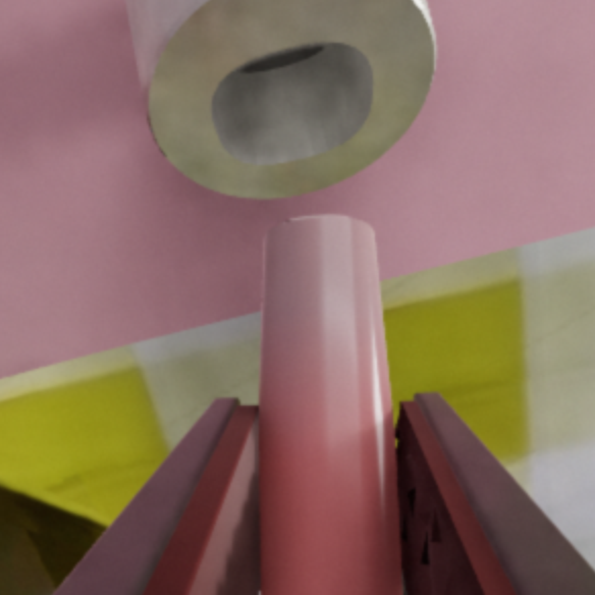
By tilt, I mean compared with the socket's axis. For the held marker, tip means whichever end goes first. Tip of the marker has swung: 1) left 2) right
2

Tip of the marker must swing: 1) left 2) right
1

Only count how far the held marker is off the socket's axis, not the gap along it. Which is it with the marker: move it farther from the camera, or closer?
Move it closer to the camera, 5.9 mm.

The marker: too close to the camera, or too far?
Too far
